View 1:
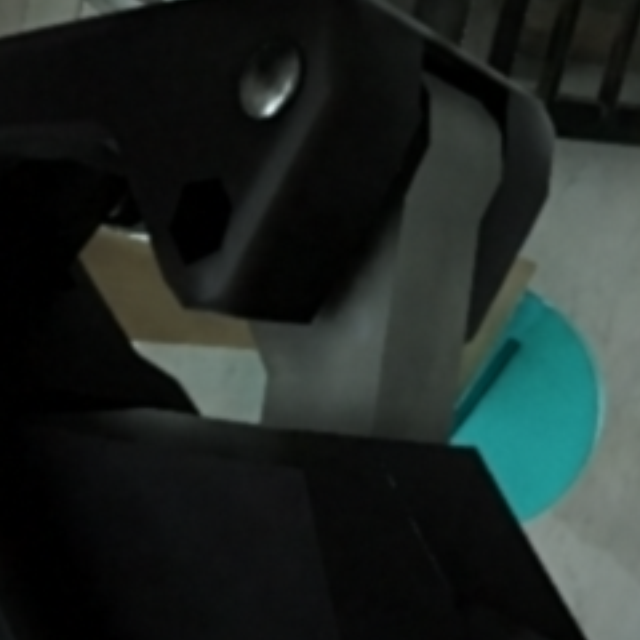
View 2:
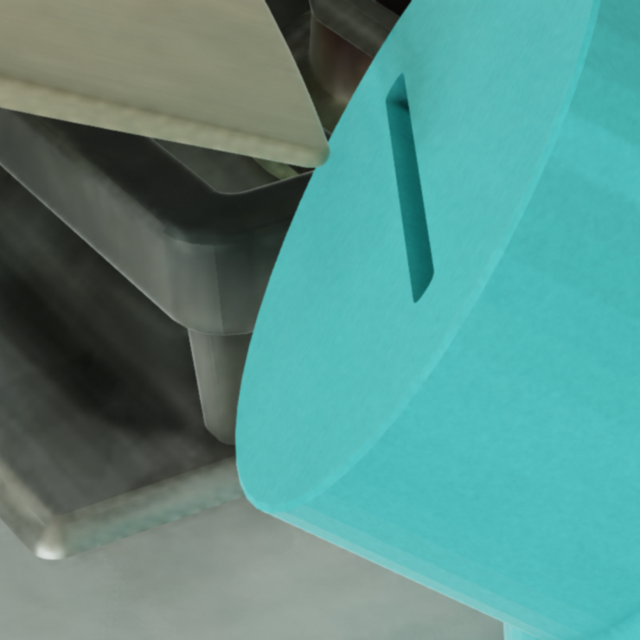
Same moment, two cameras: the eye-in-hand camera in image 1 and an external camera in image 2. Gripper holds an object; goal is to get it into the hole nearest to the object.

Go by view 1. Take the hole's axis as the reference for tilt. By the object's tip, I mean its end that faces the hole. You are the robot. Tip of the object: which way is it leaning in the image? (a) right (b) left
a

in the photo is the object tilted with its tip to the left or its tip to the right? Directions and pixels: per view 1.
right

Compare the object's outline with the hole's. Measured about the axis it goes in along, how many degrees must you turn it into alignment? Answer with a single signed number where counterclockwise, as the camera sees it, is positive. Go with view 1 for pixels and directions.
-4 degrees

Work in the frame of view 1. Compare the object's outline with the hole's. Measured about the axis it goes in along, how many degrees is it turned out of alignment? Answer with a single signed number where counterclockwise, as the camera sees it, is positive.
+4 degrees

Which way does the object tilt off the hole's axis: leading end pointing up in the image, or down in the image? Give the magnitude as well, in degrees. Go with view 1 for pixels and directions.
1° down

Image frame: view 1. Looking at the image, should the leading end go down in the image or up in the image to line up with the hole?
down

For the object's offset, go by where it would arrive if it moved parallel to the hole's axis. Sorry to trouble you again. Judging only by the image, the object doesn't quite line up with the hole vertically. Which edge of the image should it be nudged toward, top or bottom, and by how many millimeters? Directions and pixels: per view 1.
Bottom, 26.4 mm

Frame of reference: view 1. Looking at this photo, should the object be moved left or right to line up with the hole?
It should be moved left.

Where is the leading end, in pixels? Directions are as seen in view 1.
(496, 334)

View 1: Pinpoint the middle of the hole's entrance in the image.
(466, 407)

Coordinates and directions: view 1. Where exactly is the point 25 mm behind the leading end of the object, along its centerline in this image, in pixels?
(466, 332)

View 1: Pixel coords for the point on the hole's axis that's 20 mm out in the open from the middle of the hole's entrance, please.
(455, 409)

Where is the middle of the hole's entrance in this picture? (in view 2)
(408, 181)

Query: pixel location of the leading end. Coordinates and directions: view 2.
(298, 75)

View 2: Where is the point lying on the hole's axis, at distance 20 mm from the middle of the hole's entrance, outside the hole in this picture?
(277, 114)

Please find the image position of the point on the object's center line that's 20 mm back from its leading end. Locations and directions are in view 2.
(162, 46)

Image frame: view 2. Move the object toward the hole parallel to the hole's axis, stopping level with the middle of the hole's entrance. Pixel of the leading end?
(377, 116)

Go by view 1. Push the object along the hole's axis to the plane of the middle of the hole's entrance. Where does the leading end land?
(502, 335)
